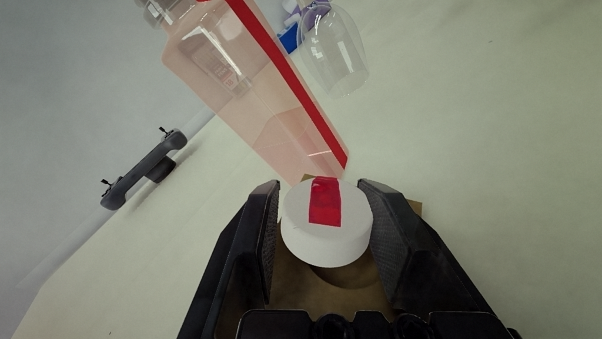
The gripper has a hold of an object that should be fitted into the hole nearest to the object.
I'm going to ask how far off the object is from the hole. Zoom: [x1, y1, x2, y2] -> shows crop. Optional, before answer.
[220, 70, 480, 330]
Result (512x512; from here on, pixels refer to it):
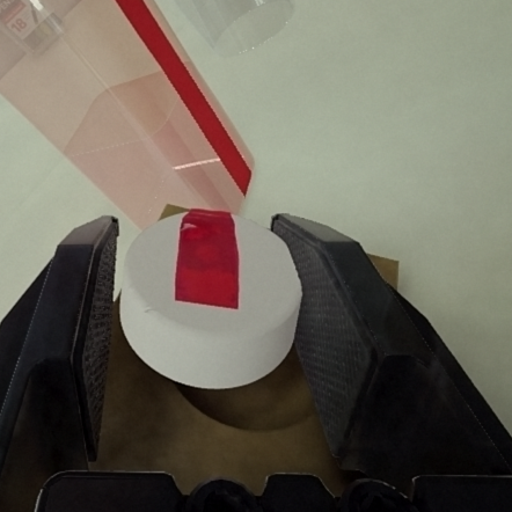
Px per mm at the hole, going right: 4.4
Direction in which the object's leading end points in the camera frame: [-0.01, 0.81, 0.58]
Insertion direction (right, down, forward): [0.09, 0.69, 0.72]
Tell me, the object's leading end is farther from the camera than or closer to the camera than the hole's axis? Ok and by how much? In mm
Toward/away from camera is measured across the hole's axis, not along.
Farther, 3.0 mm
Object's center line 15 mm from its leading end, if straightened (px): [206, 271]
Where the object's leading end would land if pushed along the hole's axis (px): [207, 316]
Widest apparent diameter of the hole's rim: 188 px
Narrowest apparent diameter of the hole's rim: 167 px
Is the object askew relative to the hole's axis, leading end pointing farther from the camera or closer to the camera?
Closer
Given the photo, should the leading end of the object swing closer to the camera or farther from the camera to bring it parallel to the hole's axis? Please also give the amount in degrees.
Farther, 12°
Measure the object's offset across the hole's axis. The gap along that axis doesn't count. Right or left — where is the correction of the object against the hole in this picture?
Right
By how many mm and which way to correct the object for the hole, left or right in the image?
9.8 mm right
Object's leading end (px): [207, 307]
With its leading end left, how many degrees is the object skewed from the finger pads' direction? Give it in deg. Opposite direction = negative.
1
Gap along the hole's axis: 4.4 mm
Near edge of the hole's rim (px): [247, 430]
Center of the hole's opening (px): [248, 332]
